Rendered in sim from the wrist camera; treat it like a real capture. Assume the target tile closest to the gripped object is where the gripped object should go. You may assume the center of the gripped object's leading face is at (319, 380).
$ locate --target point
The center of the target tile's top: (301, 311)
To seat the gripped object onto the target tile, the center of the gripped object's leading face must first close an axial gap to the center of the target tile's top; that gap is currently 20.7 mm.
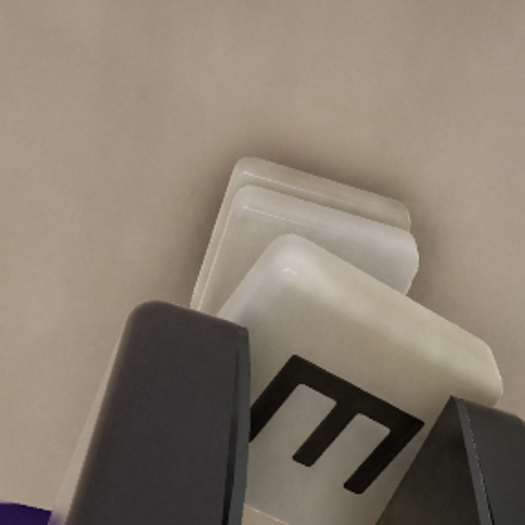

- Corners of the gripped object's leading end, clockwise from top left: (283, 222), (499, 348), (350, 511), (141, 412)
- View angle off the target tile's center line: 34 degrees
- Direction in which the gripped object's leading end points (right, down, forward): [-0.06, -0.43, 0.90]
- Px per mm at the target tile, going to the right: 10.0
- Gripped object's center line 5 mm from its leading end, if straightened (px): (320, 426)
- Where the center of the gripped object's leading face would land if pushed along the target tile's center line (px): (318, 244)
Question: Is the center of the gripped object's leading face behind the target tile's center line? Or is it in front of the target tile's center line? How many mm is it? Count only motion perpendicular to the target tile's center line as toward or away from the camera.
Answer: 8 mm in front
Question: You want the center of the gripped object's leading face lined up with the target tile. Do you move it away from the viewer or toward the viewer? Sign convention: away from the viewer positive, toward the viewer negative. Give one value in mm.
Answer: 8
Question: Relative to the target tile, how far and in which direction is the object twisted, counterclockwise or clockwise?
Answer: It's twisted 16° clockwise.
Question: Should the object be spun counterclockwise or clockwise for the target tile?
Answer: Counterclockwise
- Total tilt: 2 degrees
